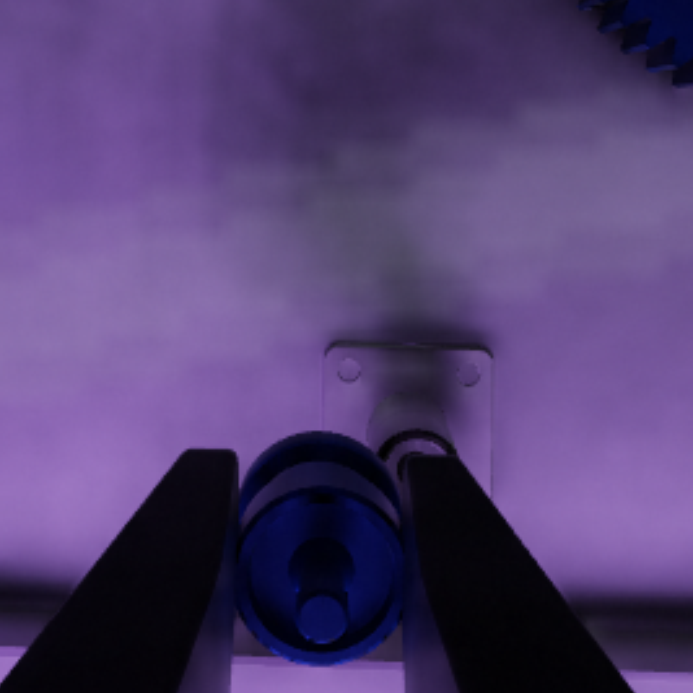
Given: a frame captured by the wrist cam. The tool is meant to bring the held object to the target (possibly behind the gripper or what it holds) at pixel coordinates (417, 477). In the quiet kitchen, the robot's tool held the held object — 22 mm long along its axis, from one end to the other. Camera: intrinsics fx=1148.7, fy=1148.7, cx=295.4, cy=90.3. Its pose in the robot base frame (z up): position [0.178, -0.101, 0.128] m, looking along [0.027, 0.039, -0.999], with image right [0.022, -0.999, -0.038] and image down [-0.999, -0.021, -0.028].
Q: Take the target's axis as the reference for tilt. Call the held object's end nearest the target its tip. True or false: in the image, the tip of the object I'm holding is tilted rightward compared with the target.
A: False
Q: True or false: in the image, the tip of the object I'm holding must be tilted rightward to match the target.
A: True
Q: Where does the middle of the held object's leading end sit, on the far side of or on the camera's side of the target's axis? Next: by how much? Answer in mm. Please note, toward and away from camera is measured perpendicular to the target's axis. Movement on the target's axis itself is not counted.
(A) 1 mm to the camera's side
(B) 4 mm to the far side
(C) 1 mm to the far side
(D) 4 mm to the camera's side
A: C
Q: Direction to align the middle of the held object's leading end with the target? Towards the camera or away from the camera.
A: Towards
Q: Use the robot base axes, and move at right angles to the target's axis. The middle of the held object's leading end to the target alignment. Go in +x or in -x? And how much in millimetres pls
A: +x, 2 mm
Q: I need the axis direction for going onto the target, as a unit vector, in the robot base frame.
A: [0.00, 0.00, -1.00]
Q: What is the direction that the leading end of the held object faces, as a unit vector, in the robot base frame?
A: [-0.01, 0.03, -1.00]
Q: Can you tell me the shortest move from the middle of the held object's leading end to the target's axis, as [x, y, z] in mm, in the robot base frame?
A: [2.4, -8.8, 0.0]
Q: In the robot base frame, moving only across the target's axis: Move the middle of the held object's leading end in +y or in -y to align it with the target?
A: -y
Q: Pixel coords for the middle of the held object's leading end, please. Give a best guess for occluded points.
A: [318, 511]
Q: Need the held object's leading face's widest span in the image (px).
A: 166 px
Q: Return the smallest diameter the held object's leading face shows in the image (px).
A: 163 px
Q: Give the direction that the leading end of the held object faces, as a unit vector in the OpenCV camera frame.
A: [0.01, 0.03, 1.00]
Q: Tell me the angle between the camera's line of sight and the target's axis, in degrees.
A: 17°
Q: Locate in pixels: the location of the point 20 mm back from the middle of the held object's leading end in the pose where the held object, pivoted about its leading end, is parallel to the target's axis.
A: [313, 606]
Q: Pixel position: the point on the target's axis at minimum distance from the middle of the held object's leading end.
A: [419, 487]
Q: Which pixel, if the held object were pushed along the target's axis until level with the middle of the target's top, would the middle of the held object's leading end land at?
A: [319, 500]
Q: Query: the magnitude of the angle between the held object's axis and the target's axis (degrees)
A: 2°
